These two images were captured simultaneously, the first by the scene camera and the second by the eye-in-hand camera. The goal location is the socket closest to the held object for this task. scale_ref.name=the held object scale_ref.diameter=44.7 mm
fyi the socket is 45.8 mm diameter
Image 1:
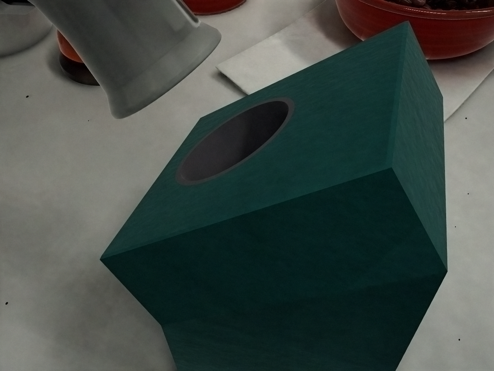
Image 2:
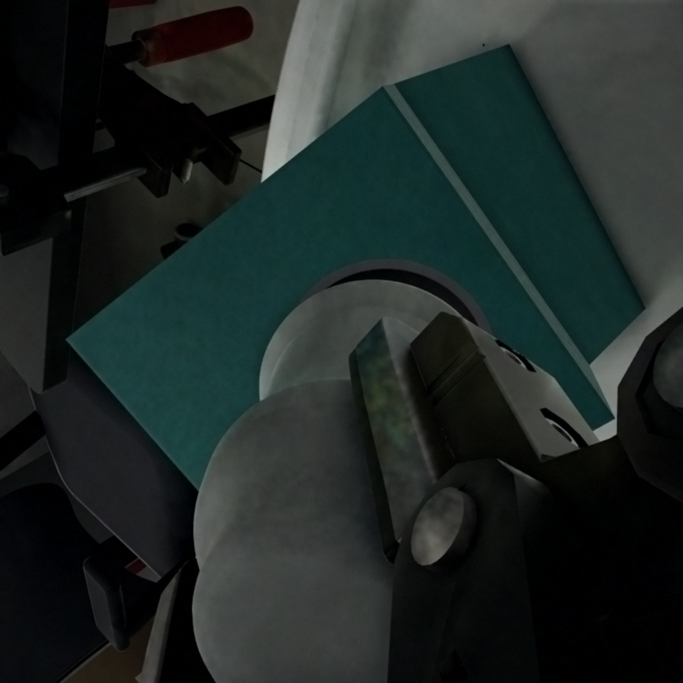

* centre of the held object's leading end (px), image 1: [168, 77]
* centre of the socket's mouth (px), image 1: [233, 139]
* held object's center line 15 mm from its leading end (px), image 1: [138, 39]
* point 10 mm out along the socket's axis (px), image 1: [217, 116]
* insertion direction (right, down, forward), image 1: [0.53, 0.75, 0.40]
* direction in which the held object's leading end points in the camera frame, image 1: [0.57, 0.72, 0.40]
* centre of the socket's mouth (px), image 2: [387, 363]
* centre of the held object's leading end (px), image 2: [375, 392]
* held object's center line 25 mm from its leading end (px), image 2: [362, 449]
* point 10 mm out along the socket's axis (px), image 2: [383, 380]
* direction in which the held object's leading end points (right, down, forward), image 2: [0.13, -0.30, 0.95]
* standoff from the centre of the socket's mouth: 31 mm
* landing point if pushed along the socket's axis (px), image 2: [387, 337]
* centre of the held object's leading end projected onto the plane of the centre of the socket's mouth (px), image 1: [219, 150]
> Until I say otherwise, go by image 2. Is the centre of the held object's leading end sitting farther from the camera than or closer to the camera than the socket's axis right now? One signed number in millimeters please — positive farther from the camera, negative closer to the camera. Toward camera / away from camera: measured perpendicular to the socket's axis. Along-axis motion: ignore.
-6
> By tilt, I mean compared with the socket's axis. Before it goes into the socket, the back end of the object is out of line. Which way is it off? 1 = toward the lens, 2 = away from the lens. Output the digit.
1
